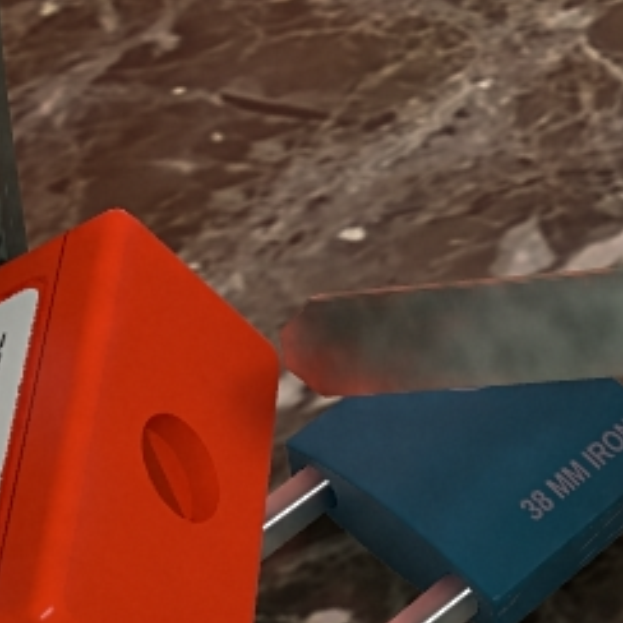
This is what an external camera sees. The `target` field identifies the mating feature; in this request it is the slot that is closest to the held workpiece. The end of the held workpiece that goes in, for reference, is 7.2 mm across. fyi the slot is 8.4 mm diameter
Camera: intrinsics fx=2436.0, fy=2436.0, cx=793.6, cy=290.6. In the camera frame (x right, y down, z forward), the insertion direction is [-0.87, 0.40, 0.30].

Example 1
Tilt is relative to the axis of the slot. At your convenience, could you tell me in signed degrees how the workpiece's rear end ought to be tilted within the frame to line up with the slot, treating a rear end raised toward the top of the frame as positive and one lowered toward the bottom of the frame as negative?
+18°
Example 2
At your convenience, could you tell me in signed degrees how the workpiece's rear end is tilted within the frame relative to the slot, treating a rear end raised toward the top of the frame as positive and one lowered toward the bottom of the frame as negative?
-18°
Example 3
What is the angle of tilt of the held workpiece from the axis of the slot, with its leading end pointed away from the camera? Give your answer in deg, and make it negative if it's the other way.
4
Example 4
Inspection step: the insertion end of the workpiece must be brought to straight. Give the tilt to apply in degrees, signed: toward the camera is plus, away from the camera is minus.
4°
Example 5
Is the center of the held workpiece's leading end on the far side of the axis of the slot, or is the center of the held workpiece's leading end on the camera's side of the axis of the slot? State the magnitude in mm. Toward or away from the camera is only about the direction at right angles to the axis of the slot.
3.6 mm to the far side
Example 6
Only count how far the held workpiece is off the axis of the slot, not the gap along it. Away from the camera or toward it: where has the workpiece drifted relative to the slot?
Away from it
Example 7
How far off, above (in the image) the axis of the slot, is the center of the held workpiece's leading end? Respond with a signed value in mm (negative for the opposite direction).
4.3
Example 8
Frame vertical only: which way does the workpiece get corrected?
Toward the bottom
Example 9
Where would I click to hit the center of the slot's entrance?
x=180, y=467
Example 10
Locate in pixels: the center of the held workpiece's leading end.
x=288, y=348
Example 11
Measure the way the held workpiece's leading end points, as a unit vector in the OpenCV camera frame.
[-0.94, 0.08, 0.34]
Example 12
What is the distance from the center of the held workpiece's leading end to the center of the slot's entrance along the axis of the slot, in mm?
9.8
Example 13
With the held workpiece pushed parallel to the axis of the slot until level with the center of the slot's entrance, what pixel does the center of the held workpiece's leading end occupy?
x=178, y=401
